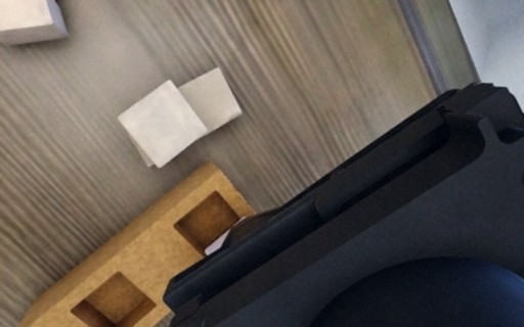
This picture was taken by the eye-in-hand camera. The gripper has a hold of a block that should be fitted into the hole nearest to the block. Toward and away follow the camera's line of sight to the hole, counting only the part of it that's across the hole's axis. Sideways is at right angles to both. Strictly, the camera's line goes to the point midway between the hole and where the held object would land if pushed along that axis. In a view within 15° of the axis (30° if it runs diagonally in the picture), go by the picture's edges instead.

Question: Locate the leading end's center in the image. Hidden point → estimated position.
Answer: (239, 252)

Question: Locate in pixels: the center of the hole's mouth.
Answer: (211, 226)

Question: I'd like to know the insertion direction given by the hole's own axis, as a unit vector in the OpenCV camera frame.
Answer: [-0.33, -0.15, 0.93]

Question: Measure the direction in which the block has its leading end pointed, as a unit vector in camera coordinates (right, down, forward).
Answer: [-0.45, 0.07, 0.89]

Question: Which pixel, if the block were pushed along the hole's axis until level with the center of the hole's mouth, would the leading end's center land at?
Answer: (235, 246)

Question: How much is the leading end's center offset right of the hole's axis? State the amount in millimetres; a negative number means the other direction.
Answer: 6

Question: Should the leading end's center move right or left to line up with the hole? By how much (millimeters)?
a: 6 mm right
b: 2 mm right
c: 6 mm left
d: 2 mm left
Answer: c

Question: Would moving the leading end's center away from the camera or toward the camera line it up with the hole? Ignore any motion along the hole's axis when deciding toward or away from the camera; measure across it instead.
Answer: Toward

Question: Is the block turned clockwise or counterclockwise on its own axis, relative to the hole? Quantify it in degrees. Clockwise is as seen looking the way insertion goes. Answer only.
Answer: 5.7° clockwise

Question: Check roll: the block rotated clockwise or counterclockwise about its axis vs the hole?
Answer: Clockwise

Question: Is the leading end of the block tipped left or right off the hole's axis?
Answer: Left

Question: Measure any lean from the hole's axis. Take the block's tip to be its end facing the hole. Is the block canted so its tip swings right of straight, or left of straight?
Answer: Left

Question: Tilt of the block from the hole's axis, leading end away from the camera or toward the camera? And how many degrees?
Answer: 7.5° away

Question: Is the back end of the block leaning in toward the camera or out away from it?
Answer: toward
